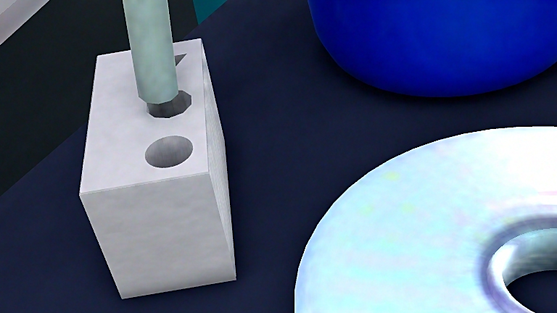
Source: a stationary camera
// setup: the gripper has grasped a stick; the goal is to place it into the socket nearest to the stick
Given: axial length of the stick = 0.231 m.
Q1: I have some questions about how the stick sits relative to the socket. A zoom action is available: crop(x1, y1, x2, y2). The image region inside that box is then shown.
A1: crop(60, 0, 230, 170)
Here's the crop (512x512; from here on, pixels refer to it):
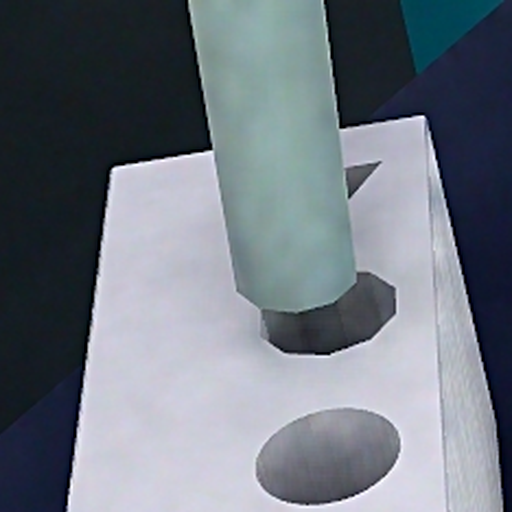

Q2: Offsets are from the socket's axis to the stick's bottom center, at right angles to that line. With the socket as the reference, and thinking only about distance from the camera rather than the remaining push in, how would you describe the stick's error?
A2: Closer to the camera than the target

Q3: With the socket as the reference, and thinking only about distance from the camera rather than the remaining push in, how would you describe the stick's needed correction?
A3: Further from the camera

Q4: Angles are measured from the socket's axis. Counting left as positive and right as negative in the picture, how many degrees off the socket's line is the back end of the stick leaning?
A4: -6°

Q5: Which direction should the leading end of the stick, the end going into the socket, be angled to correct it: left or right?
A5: right

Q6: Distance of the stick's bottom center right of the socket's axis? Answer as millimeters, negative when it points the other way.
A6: -2

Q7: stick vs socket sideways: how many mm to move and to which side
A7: 2 mm, right

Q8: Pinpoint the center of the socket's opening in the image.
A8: [328, 311]

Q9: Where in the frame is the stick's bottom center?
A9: [296, 275]

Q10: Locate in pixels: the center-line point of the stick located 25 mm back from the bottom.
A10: [266, 69]

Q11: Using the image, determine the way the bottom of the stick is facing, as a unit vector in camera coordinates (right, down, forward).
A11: [0.02, 0.76, 0.65]

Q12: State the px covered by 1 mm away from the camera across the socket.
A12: 5.4

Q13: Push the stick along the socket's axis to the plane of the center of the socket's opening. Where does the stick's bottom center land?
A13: [310, 325]
